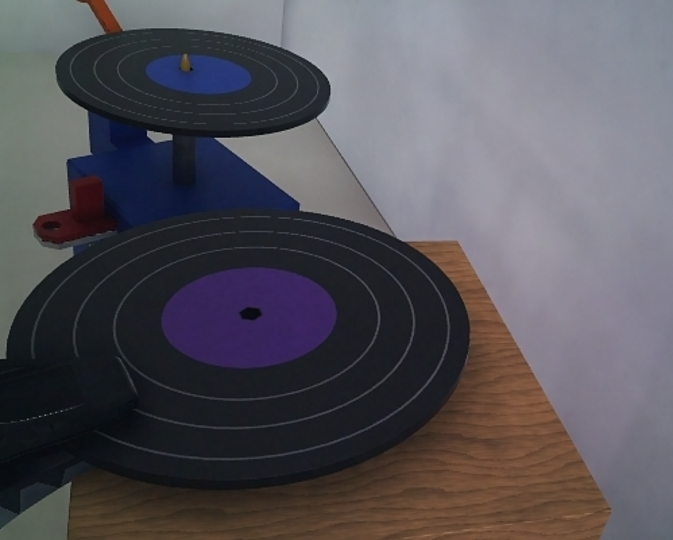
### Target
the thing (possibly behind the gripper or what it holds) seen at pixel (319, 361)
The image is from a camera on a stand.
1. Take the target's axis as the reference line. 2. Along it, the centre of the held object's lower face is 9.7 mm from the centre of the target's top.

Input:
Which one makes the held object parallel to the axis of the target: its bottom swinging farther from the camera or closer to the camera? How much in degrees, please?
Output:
1° farther

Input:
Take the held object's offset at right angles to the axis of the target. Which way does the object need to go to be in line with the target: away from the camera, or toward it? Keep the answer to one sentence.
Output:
It needs to go toward the camera.

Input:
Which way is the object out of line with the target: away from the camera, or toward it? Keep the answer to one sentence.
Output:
It is out of line away from the camera.

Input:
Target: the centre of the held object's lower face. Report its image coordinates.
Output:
(251, 323)

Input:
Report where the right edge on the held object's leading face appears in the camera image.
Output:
(467, 326)

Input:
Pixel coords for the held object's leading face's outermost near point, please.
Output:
(224, 490)

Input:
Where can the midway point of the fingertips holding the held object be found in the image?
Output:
(126, 396)

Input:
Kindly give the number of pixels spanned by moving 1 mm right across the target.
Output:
2.9

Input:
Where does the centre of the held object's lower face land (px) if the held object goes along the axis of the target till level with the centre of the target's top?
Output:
(249, 344)
